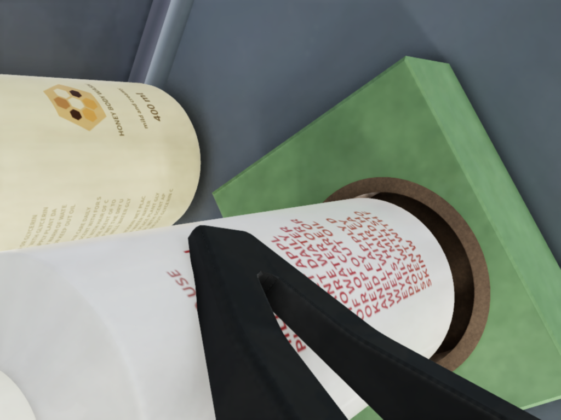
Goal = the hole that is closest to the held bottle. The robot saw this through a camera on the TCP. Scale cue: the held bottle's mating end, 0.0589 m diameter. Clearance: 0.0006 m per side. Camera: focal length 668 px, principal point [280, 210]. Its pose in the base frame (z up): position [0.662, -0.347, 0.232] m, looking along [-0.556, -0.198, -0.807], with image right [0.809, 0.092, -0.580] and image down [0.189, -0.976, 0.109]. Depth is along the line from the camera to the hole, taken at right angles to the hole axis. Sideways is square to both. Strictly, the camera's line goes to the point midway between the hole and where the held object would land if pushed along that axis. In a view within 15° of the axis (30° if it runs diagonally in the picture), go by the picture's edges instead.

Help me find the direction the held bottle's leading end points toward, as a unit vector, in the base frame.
[-0.04, -0.04, -1.00]

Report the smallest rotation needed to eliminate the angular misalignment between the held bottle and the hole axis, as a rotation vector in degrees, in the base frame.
[2, -3, 0]

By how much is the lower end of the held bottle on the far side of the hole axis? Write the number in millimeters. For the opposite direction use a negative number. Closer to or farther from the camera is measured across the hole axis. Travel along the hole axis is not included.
3.4

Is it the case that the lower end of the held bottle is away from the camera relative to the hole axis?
Yes

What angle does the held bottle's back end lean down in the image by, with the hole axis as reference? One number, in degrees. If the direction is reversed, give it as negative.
0

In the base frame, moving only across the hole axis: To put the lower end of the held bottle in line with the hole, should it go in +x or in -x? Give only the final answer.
+x

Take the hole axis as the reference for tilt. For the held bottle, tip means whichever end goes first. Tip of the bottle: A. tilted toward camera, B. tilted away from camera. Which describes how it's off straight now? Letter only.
B

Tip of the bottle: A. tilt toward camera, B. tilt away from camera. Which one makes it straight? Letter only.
A
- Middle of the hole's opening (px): [385, 282]
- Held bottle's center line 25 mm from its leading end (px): [331, 302]
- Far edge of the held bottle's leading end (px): [299, 316]
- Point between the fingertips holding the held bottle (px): [149, 330]
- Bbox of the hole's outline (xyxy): [309, 192, 474, 371]
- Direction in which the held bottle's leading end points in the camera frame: [0.54, -0.08, 0.84]
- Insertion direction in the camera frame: [0.58, -0.11, 0.81]
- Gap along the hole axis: 5.7 mm
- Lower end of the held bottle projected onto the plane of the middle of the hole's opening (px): [376, 283]
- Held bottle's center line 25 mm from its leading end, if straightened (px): [327, 304]
